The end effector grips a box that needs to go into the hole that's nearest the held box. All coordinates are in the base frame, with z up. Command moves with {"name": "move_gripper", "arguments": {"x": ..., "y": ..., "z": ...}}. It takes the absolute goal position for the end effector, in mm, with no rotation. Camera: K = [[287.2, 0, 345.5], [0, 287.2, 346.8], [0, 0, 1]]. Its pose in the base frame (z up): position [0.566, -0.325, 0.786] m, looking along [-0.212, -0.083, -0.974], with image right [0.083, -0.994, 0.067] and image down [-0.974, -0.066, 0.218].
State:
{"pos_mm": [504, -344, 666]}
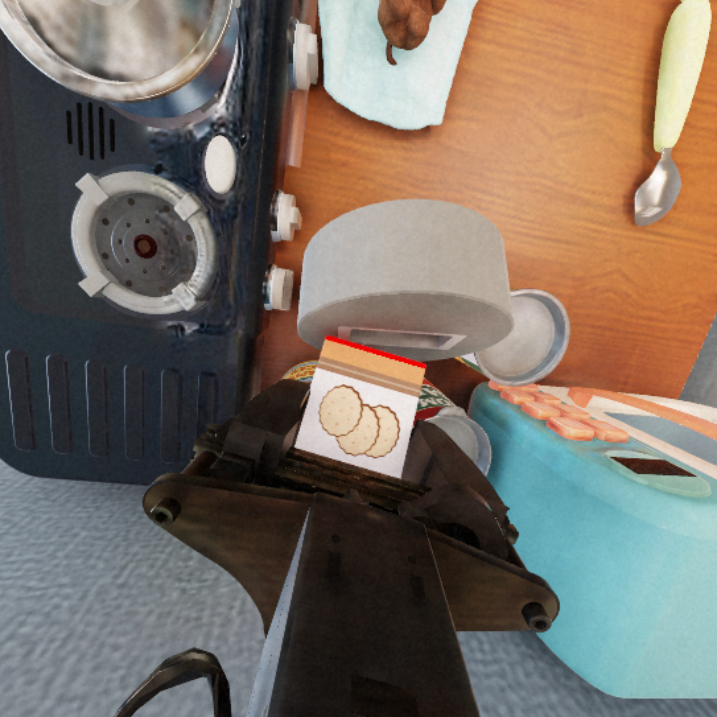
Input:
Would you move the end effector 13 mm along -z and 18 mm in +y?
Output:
{"name": "move_gripper", "arguments": {"x": 504, "y": -326, "z": 653}}
